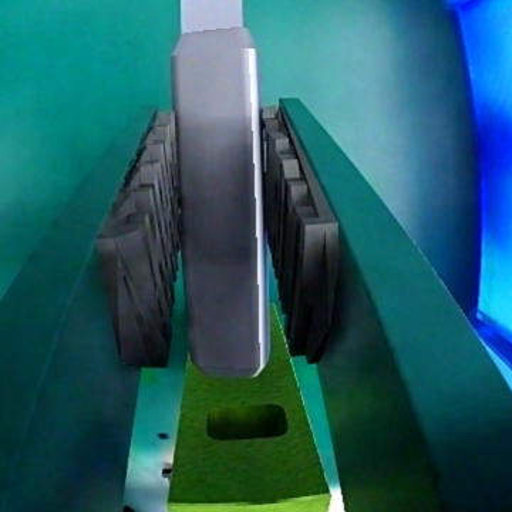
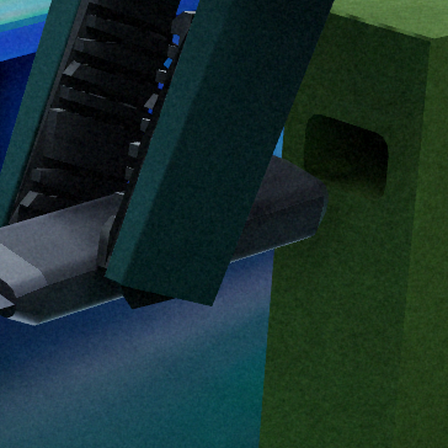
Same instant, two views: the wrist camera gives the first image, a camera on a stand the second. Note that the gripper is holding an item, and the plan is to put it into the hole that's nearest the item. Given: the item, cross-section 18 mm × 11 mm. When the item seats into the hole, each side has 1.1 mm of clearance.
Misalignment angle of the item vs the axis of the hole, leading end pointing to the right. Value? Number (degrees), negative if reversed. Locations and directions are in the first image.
0

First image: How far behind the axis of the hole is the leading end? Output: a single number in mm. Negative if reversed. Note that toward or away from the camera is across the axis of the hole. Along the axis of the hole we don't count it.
2

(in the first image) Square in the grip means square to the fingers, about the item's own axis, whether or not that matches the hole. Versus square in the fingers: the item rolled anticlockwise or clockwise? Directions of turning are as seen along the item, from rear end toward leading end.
clockwise

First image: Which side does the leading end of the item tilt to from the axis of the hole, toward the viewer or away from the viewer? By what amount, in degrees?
toward, 1°

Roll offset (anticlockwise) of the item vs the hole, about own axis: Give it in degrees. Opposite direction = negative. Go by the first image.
-11

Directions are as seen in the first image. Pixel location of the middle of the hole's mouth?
x=246, y=421

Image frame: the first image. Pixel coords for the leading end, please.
x=231, y=368

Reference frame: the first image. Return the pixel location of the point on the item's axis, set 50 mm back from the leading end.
x=220, y=157

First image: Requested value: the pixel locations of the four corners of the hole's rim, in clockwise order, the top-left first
x=207, y=407, x=282, y=403, x=290, y=435, x=206, y=440

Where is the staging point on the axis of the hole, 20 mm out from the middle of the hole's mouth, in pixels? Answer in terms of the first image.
x=245, y=360

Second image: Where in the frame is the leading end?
x=298, y=189

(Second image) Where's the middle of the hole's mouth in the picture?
x=345, y=157

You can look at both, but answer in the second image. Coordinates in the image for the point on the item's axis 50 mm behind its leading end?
x=101, y=250

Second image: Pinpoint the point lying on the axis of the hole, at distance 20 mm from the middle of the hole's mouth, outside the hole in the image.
x=273, y=176

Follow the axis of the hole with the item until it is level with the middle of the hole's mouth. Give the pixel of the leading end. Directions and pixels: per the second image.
x=357, y=172

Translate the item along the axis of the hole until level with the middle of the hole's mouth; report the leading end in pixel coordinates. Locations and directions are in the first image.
x=233, y=417
